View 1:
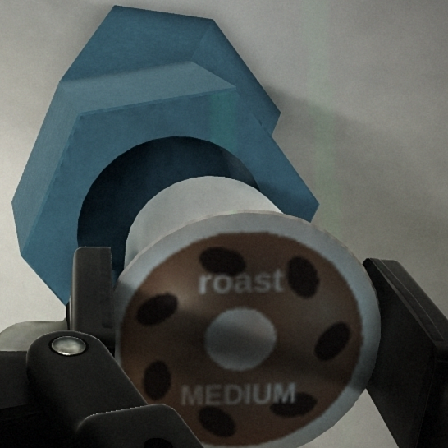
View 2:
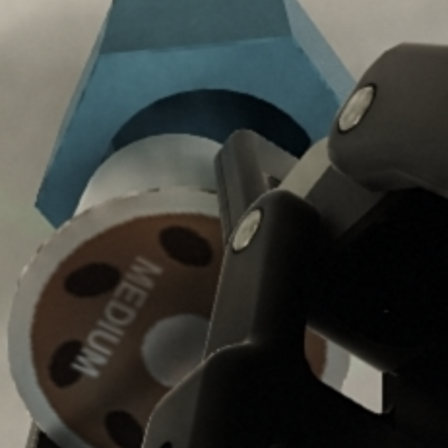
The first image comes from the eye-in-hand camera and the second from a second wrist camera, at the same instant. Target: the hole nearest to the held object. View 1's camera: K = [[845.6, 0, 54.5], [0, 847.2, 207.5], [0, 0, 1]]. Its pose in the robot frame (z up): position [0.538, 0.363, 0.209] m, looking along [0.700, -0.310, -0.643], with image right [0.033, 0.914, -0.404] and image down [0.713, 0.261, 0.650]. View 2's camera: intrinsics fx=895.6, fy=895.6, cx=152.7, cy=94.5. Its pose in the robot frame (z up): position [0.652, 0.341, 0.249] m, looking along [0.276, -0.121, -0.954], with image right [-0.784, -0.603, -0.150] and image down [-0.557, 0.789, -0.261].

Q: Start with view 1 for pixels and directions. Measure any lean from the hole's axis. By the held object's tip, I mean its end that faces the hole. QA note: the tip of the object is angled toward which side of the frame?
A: Right

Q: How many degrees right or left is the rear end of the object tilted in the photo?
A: 7° left.

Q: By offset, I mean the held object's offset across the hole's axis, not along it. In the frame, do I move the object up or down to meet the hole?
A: up

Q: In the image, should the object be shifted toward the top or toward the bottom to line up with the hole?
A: Toward the top

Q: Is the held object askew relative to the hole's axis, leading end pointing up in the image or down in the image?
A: Up

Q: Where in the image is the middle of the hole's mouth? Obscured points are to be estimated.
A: (172, 230)

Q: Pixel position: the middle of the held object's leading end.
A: (205, 250)

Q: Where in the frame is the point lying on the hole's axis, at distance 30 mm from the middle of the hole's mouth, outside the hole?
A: (206, 280)

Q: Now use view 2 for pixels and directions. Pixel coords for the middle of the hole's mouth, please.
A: (211, 192)

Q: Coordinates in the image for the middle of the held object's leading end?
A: (175, 219)

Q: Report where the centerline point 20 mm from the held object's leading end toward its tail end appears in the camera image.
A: (176, 269)

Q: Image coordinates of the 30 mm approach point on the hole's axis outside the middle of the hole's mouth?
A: (212, 284)

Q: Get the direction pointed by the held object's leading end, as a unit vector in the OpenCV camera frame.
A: [0.01, -0.30, 0.95]

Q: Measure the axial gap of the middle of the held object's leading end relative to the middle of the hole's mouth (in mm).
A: 3.8

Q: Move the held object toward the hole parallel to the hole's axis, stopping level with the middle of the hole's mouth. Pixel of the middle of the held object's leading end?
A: (175, 209)

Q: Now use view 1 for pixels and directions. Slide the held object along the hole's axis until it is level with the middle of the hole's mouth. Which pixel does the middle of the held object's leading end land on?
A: (200, 244)

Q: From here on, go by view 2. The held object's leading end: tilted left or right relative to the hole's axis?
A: Left
